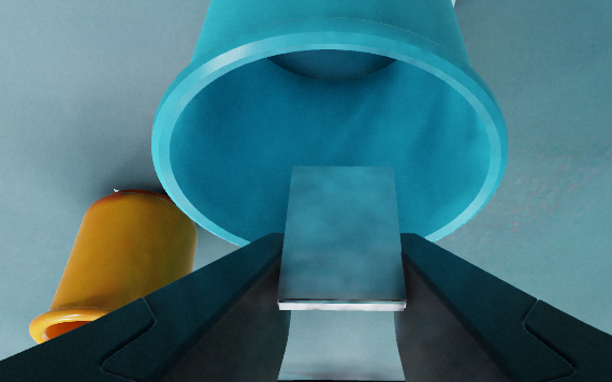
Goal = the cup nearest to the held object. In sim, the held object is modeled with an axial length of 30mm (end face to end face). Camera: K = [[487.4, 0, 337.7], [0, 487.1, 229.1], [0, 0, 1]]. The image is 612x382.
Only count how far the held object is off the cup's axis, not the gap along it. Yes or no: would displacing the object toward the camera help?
Yes

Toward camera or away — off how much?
5.8 mm away from the camera.

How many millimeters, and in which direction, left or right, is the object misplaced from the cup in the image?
2.4 mm, right

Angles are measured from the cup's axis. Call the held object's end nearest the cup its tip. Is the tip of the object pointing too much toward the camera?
No
